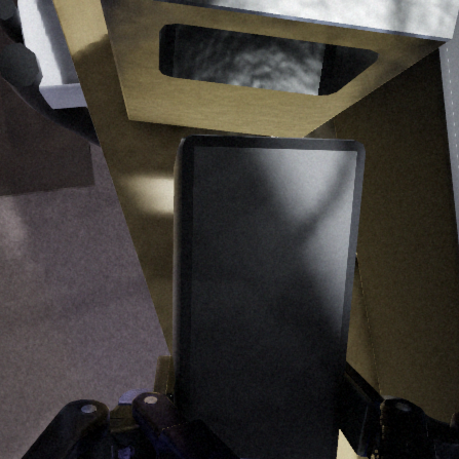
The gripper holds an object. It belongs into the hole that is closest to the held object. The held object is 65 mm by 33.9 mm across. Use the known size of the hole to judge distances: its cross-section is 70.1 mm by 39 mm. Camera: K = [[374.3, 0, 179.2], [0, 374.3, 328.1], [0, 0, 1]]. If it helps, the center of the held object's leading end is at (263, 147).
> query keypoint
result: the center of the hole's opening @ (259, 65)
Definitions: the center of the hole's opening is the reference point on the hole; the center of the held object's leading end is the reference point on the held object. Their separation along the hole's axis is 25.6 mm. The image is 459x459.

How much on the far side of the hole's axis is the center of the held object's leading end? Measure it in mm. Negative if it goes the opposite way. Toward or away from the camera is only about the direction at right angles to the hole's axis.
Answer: 3
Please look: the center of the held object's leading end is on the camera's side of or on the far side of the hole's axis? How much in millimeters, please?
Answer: far side, 3 mm
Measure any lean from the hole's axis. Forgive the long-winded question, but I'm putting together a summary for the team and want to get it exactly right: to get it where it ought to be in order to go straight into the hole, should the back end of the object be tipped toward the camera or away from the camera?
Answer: Away
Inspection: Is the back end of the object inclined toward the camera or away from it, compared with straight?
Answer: The back end is inclined 3° toward the camera.
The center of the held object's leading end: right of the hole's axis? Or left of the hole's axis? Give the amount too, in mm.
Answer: right, 5 mm
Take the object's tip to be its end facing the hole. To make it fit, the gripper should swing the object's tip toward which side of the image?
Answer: Right
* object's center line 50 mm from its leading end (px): (256, 282)
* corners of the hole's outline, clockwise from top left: (159, 20), (387, 52), (330, 97), (158, 75)
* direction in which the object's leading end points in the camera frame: [0.01, -0.98, -0.18]
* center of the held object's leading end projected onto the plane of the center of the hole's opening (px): (273, 69)
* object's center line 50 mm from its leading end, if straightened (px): (245, 281)
